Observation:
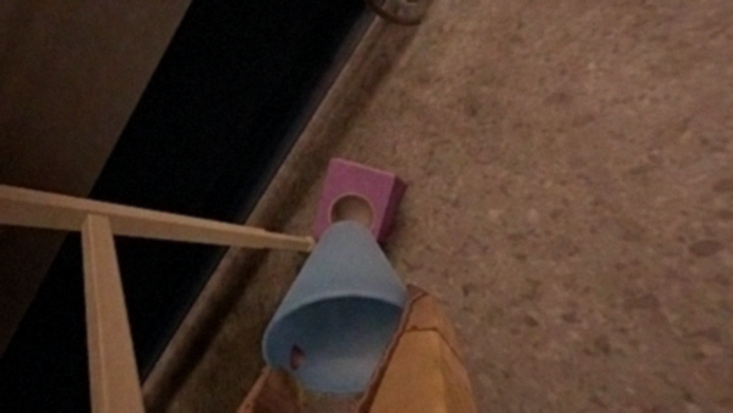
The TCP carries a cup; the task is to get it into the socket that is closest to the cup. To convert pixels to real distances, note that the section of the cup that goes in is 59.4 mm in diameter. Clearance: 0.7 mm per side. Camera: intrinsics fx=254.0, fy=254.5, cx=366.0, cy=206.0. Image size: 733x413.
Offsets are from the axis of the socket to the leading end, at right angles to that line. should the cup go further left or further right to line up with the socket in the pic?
further left
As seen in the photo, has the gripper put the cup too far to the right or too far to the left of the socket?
It has put it too far to the right.
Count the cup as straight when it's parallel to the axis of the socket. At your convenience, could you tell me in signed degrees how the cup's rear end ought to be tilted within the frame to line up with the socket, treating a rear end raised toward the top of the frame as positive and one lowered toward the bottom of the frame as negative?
+17°
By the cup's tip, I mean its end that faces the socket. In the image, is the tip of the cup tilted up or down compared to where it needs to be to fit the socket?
up
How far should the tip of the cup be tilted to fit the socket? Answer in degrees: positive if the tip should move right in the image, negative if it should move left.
+8°
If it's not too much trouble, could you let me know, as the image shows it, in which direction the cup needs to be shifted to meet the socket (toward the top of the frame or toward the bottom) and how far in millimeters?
Toward the bottom of the frame, 15 mm
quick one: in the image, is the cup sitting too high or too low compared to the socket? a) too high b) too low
a
